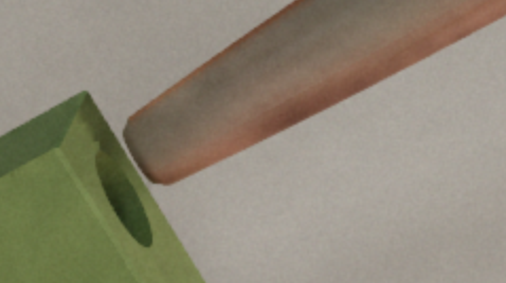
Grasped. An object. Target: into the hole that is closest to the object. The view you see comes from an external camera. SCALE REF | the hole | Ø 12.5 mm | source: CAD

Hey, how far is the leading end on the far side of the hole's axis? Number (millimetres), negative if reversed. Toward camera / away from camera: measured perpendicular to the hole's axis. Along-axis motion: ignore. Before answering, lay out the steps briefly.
Leading end at [138, 157], hole at [124, 199]
Gap along the axis ≈ 3.1 mm
Pushed straight in, it lands at [116, 169]
Its miss has a component of 7.3 px away from the camera
Scale that way ≈ 2.21 px/mm
Offset = 7.3 / 2.21 = 3.3 mm
Final answer: 3.3
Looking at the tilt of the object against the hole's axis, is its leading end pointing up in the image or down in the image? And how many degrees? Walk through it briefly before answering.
Leading end at [138, 157]
20 mm back along its center line: [286, 70]
If it were straight, that would be at [288, 77]
The difference has a component of 7.2 px up in the image
At about 8.79 px/mm, that's 7.2 / 8.79 = 0.8 mm
Its rear end leans asin(0.8 / 20) = 2° that way, so its leading end points down in the image
Final answer: 2° down
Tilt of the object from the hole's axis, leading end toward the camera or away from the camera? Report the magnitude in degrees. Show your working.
If it were straight, the object would be seen about 76° from end-on
It's seen about 80° from end-on
Its rear end leans 80 - 76 = 4° away from the camera, so its leading end points toward the camera
Final answer: 4° toward
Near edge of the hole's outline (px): [111, 206]
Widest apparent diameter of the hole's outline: 108 px
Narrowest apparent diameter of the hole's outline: 28 px
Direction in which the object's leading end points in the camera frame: [-0.86, 0.49, 0.16]
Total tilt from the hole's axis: 4°
